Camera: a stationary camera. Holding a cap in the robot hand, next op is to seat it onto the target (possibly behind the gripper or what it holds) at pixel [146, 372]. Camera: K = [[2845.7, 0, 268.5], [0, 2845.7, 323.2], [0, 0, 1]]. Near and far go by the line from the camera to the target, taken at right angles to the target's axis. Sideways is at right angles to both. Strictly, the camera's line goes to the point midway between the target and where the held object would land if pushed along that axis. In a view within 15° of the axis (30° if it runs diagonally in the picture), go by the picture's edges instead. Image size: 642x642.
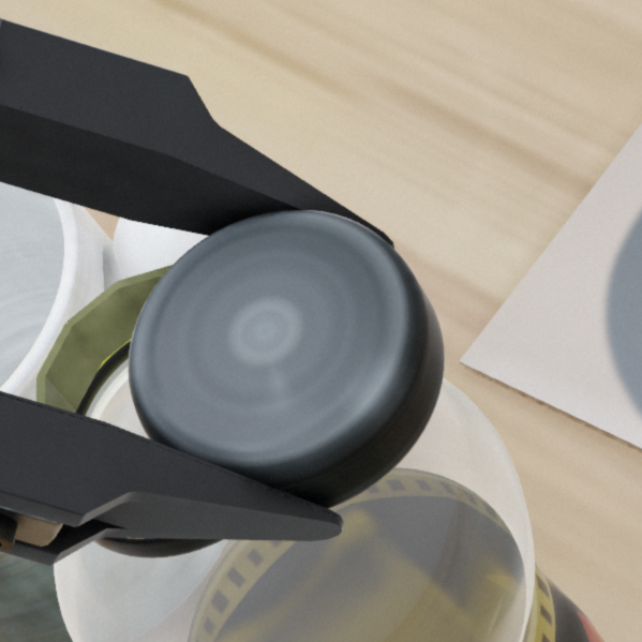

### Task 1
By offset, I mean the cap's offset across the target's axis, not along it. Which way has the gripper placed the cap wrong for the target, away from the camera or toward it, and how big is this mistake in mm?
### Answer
Toward the camera, 20.2 mm.
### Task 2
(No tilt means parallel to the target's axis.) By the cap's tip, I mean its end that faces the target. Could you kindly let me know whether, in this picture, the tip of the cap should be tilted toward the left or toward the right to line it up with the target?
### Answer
The tip should be tilted toward the right.
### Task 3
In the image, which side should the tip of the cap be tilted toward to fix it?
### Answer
Right
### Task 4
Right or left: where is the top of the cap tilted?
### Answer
right
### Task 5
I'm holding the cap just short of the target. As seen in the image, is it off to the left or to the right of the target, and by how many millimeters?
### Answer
To the right, 15.2 mm
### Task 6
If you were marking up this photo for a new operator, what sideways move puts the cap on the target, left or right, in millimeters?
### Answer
Left, 15.2 mm
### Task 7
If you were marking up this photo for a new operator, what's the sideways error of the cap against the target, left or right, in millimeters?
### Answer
Right, 15.2 mm
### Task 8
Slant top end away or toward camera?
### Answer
away
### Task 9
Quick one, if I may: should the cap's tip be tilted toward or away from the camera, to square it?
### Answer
Toward
